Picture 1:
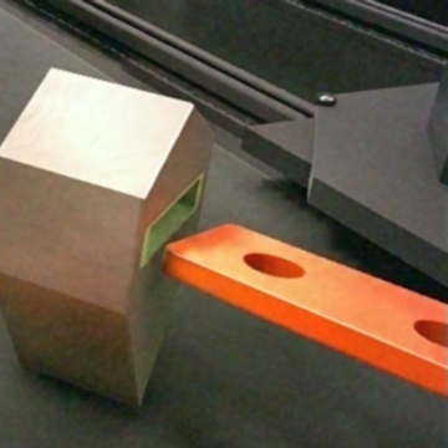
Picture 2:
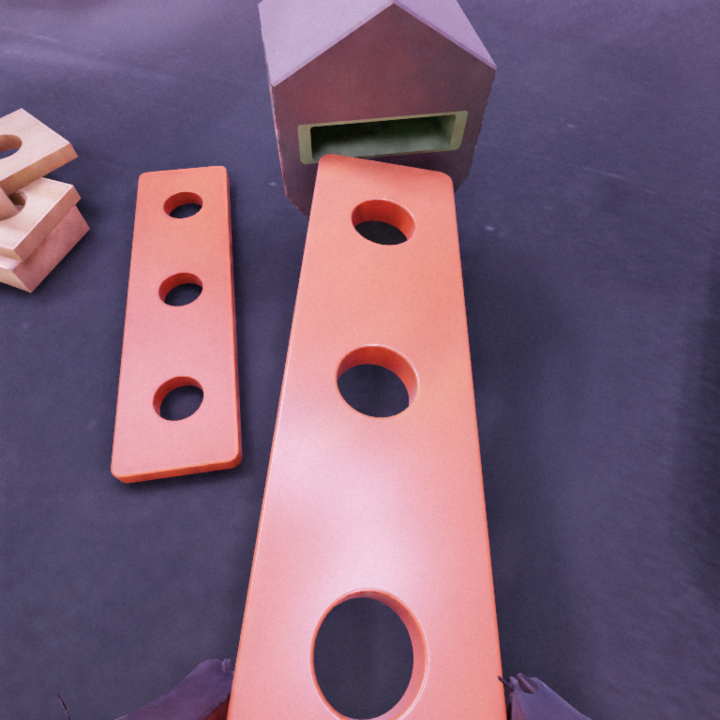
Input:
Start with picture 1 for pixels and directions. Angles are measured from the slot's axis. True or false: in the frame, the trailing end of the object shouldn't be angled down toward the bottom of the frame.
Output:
True
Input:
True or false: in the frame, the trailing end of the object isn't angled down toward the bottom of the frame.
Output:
False
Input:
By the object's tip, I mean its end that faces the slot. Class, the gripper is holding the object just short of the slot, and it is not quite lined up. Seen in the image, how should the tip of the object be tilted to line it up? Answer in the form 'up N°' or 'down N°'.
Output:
down 4°
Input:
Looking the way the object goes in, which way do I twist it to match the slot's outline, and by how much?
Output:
Counterclockwise, 7°
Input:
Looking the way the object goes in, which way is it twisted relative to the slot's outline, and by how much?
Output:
Clockwise, 7°
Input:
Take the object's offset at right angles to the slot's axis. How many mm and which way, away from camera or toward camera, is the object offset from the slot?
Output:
1.6 mm away from the camera.
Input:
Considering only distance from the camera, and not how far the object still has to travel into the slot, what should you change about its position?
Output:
Move it closer to the camera
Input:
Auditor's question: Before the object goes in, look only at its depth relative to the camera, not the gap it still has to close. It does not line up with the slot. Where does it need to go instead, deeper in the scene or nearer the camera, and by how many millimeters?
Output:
Nearer the camera, 1.6 mm
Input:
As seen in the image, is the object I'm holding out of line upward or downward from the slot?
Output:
downward
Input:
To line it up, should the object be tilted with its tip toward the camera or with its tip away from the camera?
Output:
Tilt it 13° with its tip toward the camera.
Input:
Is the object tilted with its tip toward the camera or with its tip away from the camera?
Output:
It's tilted 13° with its tip away from the camera.
